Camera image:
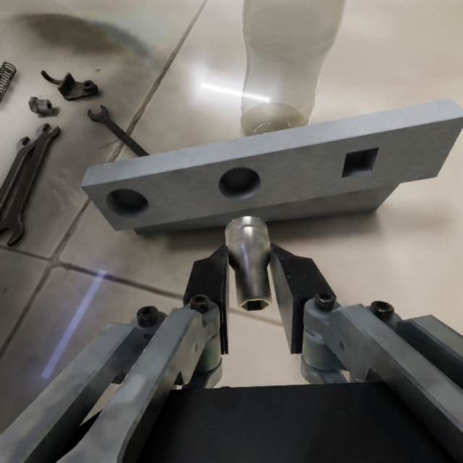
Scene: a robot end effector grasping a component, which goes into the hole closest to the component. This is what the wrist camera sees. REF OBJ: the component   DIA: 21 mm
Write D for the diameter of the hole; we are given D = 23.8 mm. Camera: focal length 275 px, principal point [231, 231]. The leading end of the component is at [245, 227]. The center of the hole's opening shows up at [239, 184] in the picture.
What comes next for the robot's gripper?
Shift the component 3 mm towards the camera. Then push it straight in.
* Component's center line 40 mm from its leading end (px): [254, 301]
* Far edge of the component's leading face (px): [247, 238]
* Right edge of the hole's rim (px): [260, 181]
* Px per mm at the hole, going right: 1.8
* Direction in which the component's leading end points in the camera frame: [-0.06, -0.79, 0.61]
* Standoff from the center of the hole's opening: 29 mm
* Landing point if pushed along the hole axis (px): [240, 188]
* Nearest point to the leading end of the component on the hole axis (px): [244, 222]
